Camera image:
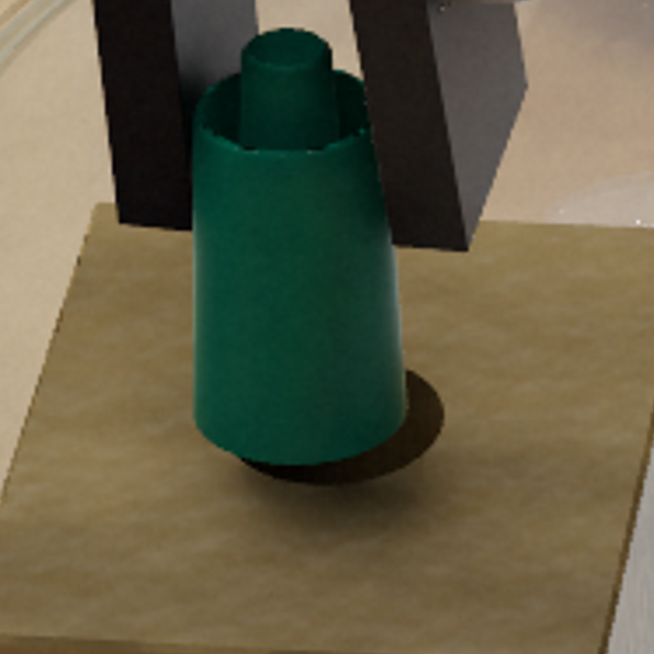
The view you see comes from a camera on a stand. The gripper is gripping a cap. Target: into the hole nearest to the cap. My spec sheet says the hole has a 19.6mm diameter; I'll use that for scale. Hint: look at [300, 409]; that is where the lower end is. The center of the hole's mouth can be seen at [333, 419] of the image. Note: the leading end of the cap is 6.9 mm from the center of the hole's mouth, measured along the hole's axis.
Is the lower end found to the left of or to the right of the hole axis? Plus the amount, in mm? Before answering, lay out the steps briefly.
Lower end at [300, 409], hole at [333, 419]
Gap along the axis ≈ 6.9 mm
Pushed straight in, it lands at [304, 473]
Its miss has a component of 32.1 px to the left
Scale that way ≈ 11.35 px/mm
Offset = 32.1 / 11.35 = 2.8 mm
=> 2.8 mm left
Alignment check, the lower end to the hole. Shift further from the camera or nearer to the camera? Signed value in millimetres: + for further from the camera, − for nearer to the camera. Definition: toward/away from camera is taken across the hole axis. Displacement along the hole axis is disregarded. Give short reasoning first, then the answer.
Lower end at [300, 409], hole at [333, 419]
Gap along the axis ≈ 6.9 mm
Pushed straight in, it lands at [304, 473]
Its miss has a component of 52.2 px nearer to the camera
Scale that way ≈ 6.63 px/mm
Offset = 52.2 / 6.63 = 7.9 mm
=> 7.9
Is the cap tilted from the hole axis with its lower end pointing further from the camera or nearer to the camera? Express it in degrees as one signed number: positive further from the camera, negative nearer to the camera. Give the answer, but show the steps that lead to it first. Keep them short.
If it were straight, the cap would be seen about 54° from end-on
It's seen about 59° from end-on
Its top leans 59 - 54 = 5° further from the camera, so its lower end points nearer to the camera
=> -5
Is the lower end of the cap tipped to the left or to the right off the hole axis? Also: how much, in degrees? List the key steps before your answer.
Lower end at [300, 409]
30 mm back along its center line: [288, 109]
If it were straight, that would be at [280, 123]
The difference has a component of 9.5 px to the right
At about 11.72 px/mm, that's 9.5 / 11.72 = 0.8 mm
Its top leans asin(0.8 / 30) = 2° that way, so its lower end points to the left
=> 2 degrees left
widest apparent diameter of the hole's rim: 222 px
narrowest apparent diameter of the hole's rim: 128 px
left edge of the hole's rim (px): [222, 427]
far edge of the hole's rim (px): [328, 355]
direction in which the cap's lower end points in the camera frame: [0.03, 0.85, 0.52]
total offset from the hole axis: 8.4 mm
